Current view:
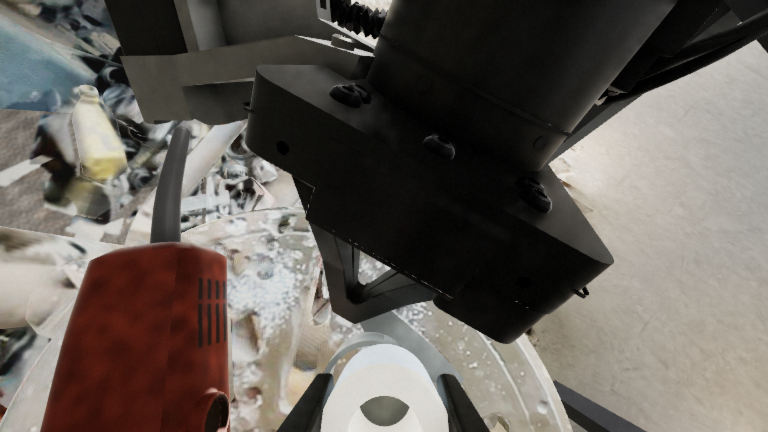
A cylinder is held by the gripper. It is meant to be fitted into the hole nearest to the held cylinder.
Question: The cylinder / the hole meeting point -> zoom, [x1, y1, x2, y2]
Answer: [260, 192, 500, 432]
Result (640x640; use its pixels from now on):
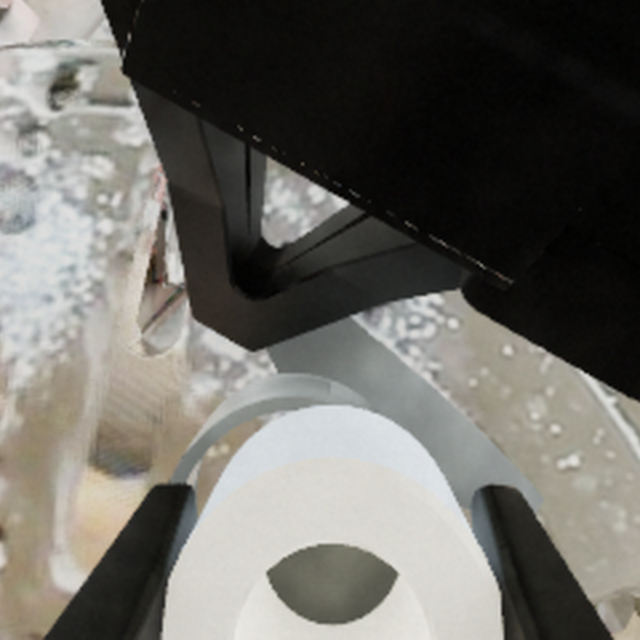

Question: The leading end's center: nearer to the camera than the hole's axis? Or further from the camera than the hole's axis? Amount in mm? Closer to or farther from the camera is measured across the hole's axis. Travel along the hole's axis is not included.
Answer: 3.4 mm nearer

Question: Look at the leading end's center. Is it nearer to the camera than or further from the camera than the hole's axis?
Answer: nearer

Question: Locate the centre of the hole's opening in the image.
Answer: (290, 539)

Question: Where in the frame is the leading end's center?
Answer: (332, 540)

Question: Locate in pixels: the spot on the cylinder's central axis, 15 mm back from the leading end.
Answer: (332, 585)

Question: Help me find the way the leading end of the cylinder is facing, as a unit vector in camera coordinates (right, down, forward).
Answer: [0.00, 0.25, 0.97]

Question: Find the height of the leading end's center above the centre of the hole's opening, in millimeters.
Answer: 9.4

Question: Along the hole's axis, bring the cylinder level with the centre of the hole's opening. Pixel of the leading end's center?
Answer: (332, 516)
